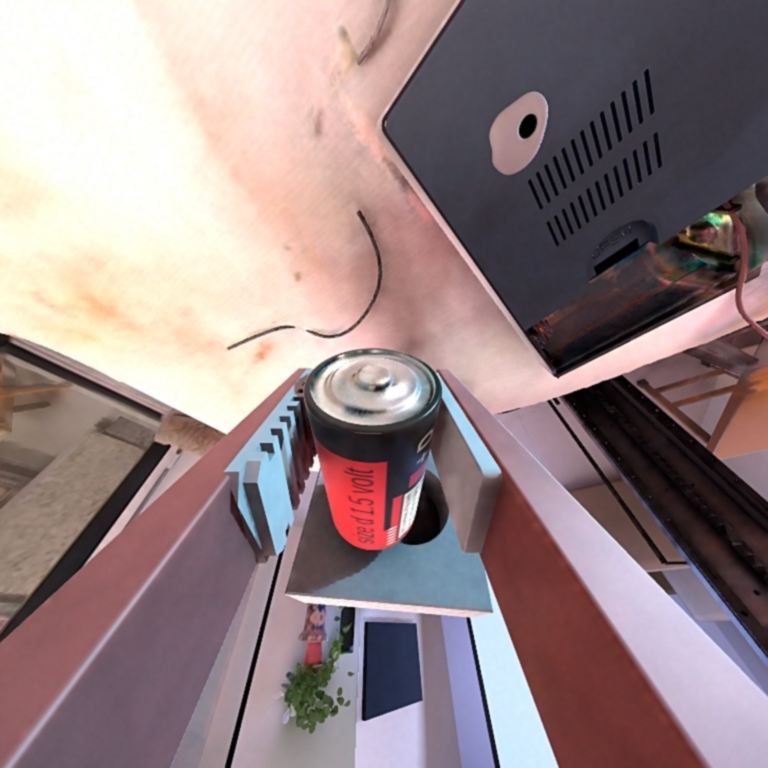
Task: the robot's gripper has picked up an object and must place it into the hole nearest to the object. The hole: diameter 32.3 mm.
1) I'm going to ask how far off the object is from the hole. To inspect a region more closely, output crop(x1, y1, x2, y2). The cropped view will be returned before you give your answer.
crop(200, 330, 530, 660)
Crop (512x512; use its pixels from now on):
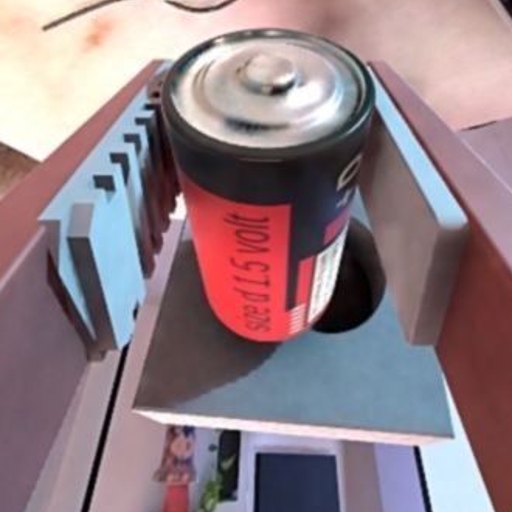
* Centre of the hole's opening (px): (325, 263)
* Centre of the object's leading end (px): (270, 267)
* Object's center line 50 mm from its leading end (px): (269, 114)
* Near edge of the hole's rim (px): (323, 333)
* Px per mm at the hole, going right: 3.7
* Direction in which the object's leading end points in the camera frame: [-0.02, 0.80, 0.60]
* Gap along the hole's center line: 9.5 mm
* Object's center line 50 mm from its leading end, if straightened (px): (262, 138)
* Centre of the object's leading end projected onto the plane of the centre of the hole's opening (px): (271, 281)

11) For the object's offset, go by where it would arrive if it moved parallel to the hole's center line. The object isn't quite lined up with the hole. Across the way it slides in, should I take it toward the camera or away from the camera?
away

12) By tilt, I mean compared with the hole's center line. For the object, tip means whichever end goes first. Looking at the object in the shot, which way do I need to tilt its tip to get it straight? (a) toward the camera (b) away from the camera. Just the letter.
b

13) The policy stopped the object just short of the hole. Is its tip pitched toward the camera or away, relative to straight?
Its tip is pitched toward the camera.

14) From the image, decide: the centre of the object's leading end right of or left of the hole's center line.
Left

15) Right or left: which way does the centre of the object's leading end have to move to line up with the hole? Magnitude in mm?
Right, 14.1 mm
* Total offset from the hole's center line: 15.4 mm
